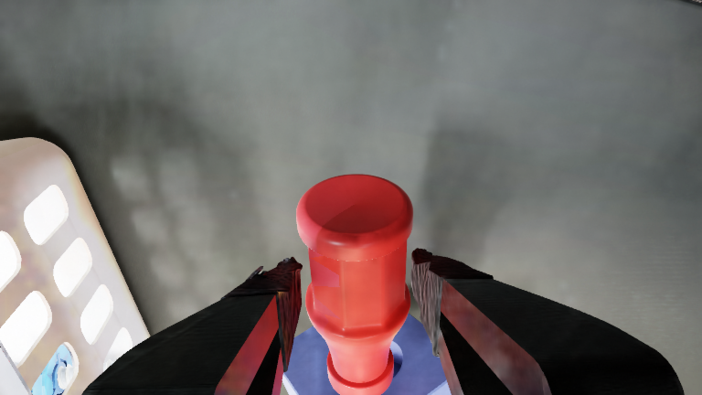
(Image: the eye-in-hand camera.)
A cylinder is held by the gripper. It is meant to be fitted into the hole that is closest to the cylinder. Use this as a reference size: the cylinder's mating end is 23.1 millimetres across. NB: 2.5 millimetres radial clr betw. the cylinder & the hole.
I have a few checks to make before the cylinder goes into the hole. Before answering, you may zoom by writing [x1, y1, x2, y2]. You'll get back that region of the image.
[260, 135, 520, 395]
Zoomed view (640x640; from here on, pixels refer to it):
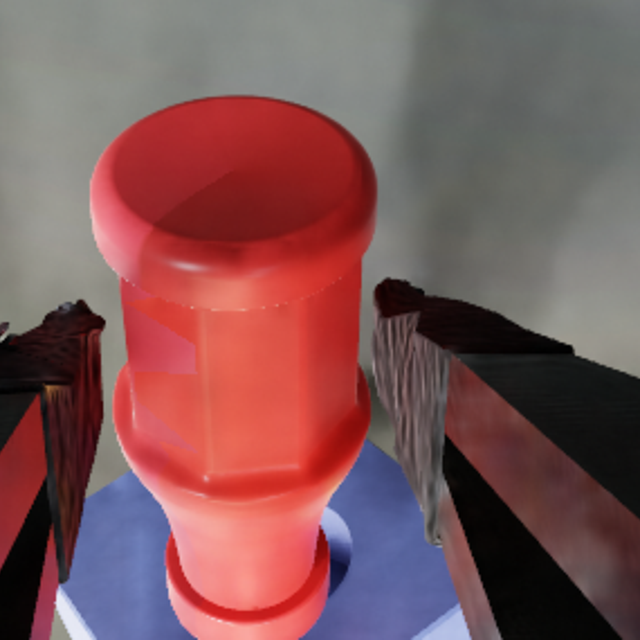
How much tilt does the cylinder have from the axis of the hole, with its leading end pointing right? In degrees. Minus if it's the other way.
-12
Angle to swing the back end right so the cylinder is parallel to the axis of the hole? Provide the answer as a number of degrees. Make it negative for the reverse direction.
-12
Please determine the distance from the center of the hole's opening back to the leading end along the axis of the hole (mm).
14
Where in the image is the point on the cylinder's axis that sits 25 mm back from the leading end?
(244, 471)
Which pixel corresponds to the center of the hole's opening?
(268, 561)
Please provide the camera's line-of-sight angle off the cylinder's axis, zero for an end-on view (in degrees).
35
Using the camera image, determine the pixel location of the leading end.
(248, 585)
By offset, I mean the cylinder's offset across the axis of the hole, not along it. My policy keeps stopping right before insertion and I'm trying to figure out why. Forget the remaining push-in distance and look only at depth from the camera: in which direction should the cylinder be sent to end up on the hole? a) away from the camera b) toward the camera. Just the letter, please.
a
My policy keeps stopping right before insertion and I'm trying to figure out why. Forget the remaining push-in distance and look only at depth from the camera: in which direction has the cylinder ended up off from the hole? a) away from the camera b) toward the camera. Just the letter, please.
b
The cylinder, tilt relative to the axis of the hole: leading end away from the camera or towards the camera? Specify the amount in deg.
13° away
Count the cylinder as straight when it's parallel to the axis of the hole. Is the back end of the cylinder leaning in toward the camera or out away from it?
toward
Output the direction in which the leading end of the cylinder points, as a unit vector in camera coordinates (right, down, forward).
[0.03, 0.81, 0.59]
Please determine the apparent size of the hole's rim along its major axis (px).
173
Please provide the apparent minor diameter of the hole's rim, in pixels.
123
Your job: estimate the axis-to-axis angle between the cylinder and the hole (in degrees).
18
